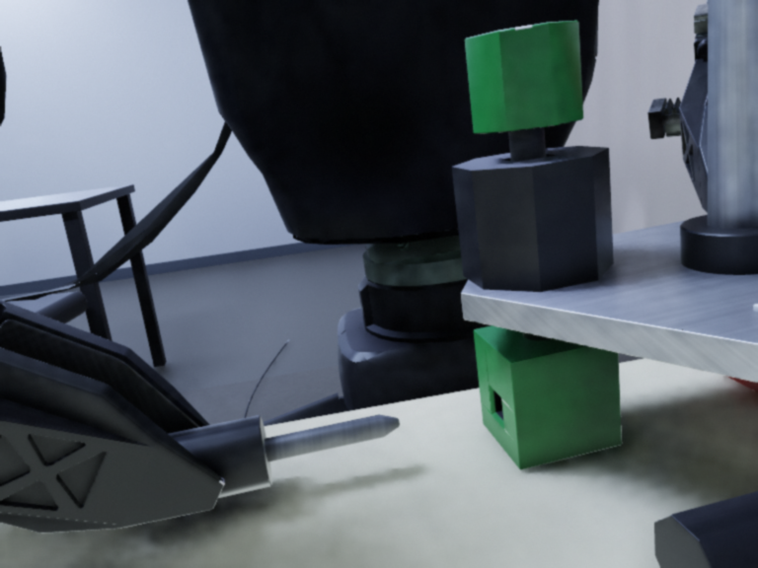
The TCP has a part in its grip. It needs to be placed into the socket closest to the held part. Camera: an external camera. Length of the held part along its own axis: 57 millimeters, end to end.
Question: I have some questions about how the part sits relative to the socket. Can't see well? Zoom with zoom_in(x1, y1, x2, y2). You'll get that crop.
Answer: zoom_in(280, 188, 660, 568)
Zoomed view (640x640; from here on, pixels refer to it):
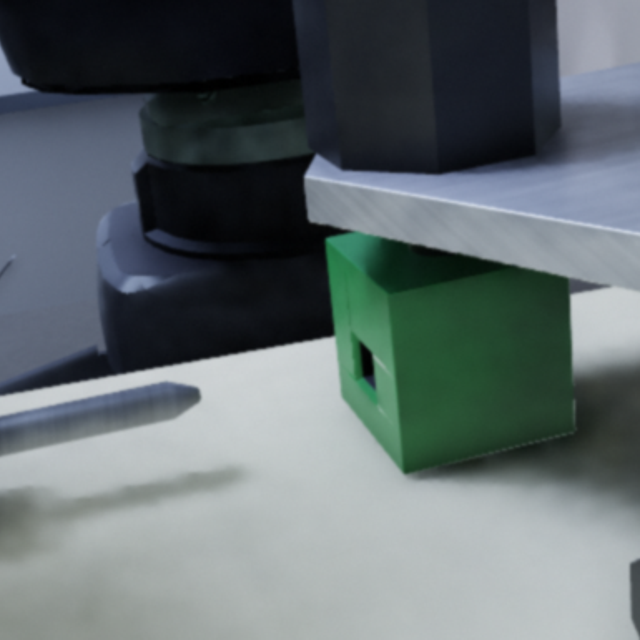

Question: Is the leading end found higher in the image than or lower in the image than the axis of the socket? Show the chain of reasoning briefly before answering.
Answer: Leading end at [200, 394], socket at [365, 367]
Gap along the axis ≈ 22.4 mm
Pushed straight in, it lands at [361, 358]
Its miss has a component of 10.4 px up in the image
Scale that way ≈ 7.67 px/mm
Offset = 10.4 / 7.67 = 1.4 mm
Final answer: higher

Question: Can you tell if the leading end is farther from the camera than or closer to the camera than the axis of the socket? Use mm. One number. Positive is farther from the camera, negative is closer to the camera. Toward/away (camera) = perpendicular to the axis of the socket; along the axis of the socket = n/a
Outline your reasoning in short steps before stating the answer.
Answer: Leading end at [200, 394], socket at [365, 367]
Gap along the axis ≈ 22.4 mm
Pushed straight in, it lands at [361, 358]
Its miss has a component of 1.6 px farther from the camera
Scale that way ≈ 2.16 px/mm
Offset = 1.6 / 2.16 = 0.7 mm
Final answer: +0.7

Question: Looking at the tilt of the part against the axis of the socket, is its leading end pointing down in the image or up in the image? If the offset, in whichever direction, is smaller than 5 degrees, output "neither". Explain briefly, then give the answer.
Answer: Leading end at [200, 394]
20 mm back along its center line: [48, 426]
If it were straight, that would be at [49, 427]
The difference has a component of 1.5 px up in the image
At about 7.99 px/mm, that's 1.5 / 7.99 = 0.2 mm
Its back end leans asin(0.2 / 20) = 1° that way, so its leading end points down in the image
Final answer: neither

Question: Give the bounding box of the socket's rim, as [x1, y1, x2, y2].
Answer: [355, 337, 376, 399]

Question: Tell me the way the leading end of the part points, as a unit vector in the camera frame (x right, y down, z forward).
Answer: [0.97, -0.17, 0.14]

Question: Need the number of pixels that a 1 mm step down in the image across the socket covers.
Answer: 7.7

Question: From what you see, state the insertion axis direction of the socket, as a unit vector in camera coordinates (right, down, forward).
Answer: [0.97, -0.18, 0.15]

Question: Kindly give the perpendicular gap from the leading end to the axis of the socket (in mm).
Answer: 1.5 mm
